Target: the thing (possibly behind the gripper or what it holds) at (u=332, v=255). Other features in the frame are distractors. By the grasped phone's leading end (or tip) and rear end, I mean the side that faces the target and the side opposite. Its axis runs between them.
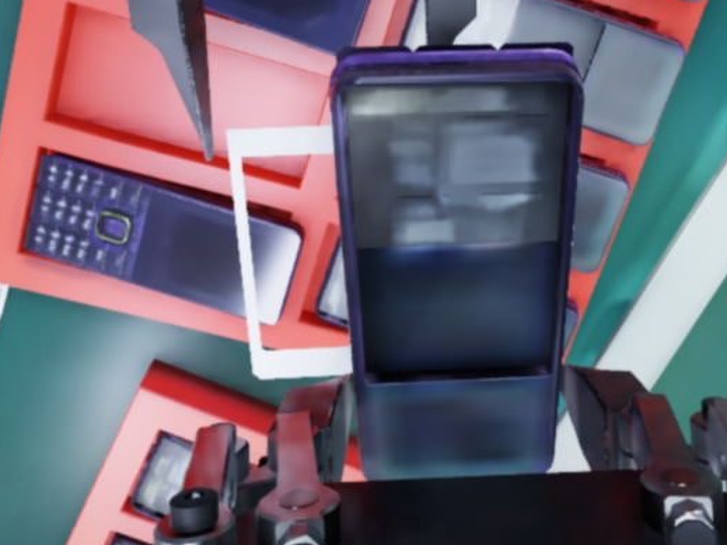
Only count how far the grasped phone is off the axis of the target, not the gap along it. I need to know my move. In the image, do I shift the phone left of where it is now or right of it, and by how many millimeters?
Left of it, 31.8 mm

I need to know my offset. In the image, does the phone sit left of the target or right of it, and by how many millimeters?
Right of it, 31.8 mm

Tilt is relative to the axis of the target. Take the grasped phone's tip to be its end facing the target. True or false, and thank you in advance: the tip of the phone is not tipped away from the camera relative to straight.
True

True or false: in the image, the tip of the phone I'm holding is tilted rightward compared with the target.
False

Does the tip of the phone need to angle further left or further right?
Further right

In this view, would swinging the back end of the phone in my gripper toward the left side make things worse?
No

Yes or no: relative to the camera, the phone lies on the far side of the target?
No
